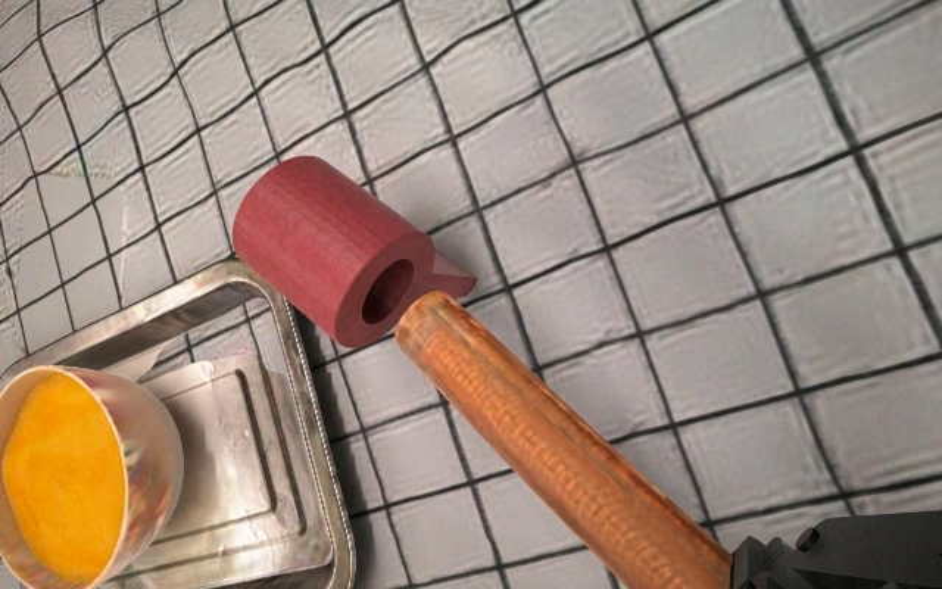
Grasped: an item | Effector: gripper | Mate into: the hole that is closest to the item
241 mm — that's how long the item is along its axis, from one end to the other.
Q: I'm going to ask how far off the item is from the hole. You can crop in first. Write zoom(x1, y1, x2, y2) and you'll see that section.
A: zoom(230, 150, 650, 570)
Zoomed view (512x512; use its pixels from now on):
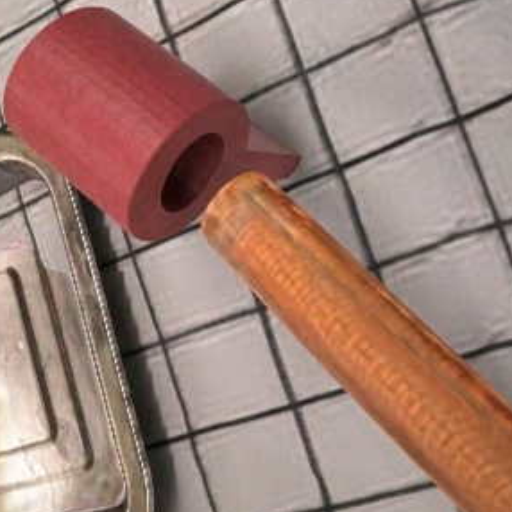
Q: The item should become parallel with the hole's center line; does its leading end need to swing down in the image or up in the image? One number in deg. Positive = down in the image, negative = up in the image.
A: 5
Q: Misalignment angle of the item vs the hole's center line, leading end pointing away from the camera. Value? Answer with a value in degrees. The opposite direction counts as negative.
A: 5
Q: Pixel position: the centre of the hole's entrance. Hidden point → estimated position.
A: (193, 173)
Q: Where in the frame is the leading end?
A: (231, 204)
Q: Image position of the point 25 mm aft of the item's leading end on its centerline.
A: (290, 262)
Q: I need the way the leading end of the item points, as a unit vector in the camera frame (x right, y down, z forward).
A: [-0.67, -0.60, 0.44]
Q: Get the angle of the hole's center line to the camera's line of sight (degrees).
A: 64
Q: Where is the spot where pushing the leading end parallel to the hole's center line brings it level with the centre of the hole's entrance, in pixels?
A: (192, 173)
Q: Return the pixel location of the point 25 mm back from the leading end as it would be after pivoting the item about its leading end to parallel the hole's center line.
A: (298, 257)
